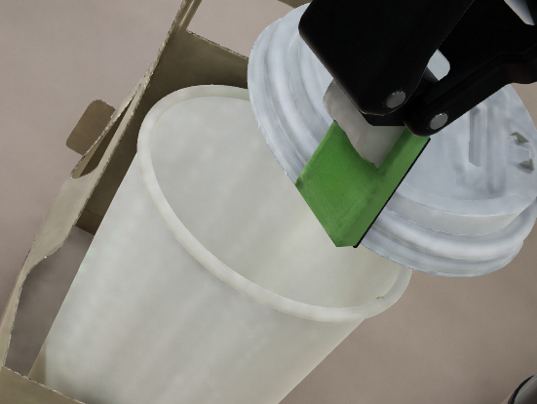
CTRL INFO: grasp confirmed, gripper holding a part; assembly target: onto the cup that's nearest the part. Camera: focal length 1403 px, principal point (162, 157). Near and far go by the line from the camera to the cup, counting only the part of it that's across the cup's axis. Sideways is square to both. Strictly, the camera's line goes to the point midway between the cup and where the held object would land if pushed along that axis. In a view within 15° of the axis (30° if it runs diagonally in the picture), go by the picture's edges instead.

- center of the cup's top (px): (282, 191)
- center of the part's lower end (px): (391, 138)
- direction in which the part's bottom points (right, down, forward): [-0.47, 0.61, 0.64]
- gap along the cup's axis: 33.1 mm
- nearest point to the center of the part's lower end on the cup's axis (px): (339, 112)
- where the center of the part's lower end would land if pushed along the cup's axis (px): (331, 216)

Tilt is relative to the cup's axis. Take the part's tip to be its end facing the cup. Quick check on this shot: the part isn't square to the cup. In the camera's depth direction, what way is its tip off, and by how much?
Away from the camera, 3°

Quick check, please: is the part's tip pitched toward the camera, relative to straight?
No
